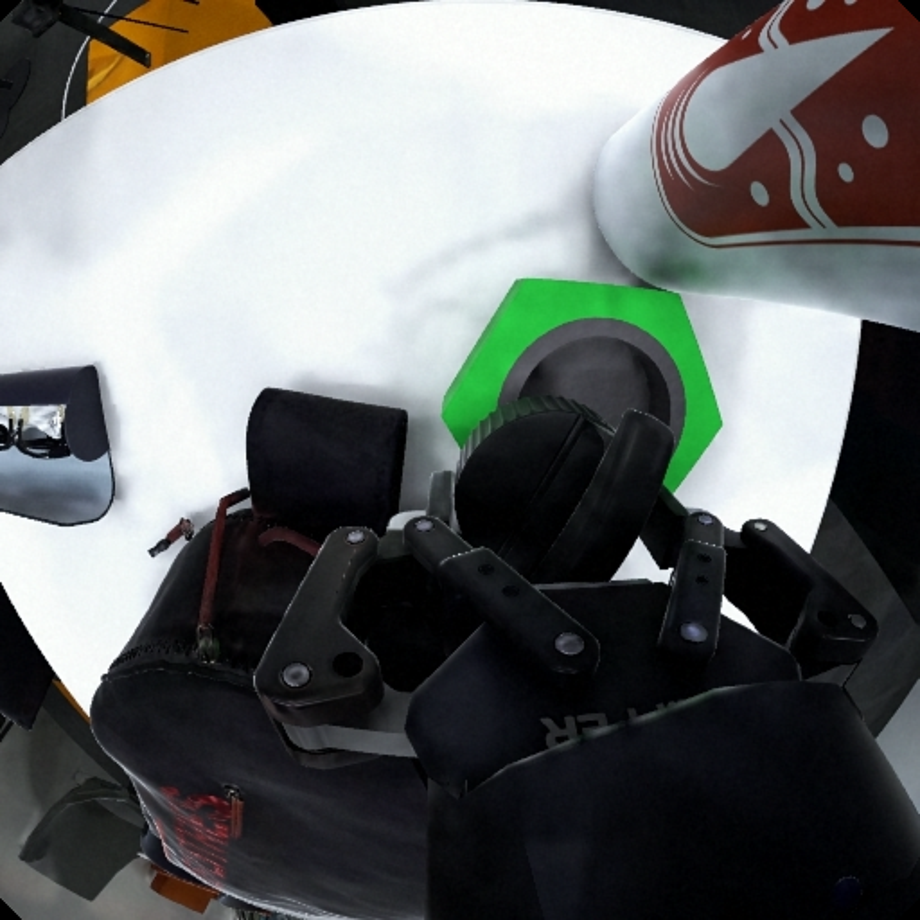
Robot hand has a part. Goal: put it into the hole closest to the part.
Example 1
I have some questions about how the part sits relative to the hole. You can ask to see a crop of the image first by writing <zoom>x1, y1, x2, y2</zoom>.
<zoom>330, 220, 850, 740</zoom>
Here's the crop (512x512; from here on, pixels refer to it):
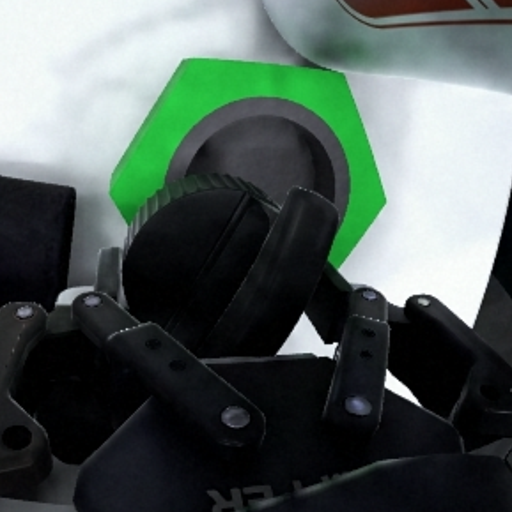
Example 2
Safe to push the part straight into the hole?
Not yet. Shift the part 25 mm right and 21 mm up in the image. Then slide it straight in.
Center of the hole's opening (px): (262, 197)
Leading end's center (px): (206, 252)
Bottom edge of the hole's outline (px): (253, 270)
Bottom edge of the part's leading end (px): (200, 321)
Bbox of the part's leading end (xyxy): [123, 171, 284, 321]
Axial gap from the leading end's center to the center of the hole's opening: 10 mm
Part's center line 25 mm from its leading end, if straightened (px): (218, 280)
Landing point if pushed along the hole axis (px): (202, 242)
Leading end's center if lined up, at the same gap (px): (269, 204)
